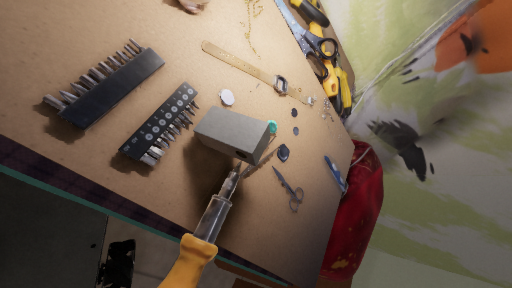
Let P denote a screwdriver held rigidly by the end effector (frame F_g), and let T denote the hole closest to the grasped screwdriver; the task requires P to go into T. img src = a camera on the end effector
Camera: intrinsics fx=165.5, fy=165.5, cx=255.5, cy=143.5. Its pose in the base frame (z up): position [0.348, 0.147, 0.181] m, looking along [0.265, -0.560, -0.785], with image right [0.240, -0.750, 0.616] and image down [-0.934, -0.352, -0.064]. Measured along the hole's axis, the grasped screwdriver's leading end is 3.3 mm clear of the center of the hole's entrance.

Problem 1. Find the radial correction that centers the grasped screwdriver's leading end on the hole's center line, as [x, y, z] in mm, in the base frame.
[1.7, 5.8, 4.5]
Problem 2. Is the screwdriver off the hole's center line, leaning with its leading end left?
yes
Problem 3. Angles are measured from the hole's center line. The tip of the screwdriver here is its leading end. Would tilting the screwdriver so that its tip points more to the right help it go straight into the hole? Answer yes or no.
yes
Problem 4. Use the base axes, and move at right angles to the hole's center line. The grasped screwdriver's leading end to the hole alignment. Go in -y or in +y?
+y
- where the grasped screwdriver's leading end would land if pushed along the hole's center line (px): (243, 158)
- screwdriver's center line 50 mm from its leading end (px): (216, 212)
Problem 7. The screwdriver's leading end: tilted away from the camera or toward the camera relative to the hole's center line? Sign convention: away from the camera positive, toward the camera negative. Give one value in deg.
6
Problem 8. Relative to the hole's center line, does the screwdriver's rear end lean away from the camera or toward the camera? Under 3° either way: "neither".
toward
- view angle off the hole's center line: 71°
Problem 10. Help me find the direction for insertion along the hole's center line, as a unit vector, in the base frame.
[0.96, -0.29, 0.00]
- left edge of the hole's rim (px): (235, 151)
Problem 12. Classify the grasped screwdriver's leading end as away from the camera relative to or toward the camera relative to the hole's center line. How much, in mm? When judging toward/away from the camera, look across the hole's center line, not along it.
Hard to tell from this view: somewhere between 0 mm and 12 mm away. I'd look again from closer, or from another side.
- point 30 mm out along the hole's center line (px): (224, 183)
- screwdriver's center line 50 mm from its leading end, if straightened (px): (212, 211)
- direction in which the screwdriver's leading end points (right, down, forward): [0.37, -0.79, 0.50]
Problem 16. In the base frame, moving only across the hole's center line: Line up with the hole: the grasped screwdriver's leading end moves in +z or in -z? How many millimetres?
+z, 5 mm
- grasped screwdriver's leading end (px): (241, 161)
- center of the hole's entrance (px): (241, 154)
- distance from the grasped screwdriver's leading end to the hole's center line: 8 mm
